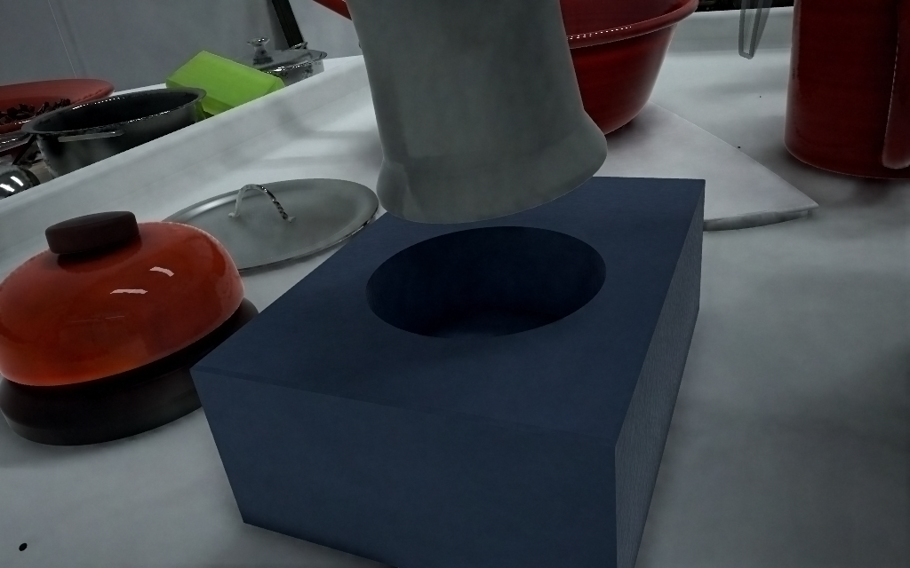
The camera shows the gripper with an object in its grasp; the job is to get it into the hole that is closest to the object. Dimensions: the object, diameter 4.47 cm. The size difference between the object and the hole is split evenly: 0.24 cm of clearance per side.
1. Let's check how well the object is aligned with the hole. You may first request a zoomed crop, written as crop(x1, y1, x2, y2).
crop(300, 0, 760, 460)
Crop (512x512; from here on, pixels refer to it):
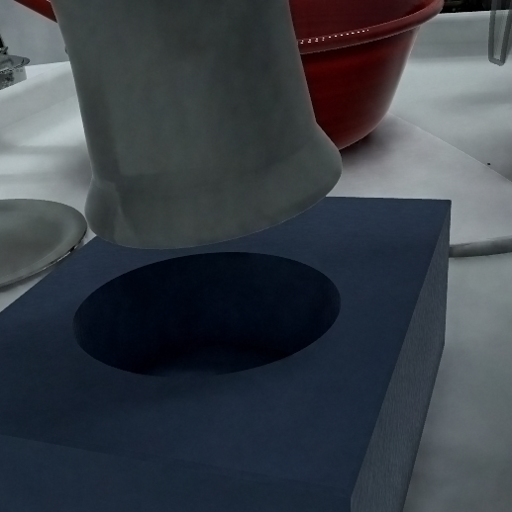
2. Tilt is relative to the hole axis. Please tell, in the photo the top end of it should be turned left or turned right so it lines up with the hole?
right
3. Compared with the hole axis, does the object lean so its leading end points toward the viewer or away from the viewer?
away
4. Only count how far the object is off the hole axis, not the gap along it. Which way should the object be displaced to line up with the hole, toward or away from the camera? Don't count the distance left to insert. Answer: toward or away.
toward
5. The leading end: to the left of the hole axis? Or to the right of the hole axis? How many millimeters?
3.5 mm right
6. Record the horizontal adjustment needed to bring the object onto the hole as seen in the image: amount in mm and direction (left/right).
3.5 mm left
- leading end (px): (212, 191)
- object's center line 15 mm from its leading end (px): (194, 107)
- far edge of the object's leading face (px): (206, 151)
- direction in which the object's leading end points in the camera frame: [0.22, 0.85, 0.48]
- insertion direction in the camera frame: [0.12, 0.88, 0.46]
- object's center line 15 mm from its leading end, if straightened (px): (203, 104)
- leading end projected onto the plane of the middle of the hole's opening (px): (223, 301)
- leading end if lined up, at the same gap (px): (192, 195)
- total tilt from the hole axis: 6.4°
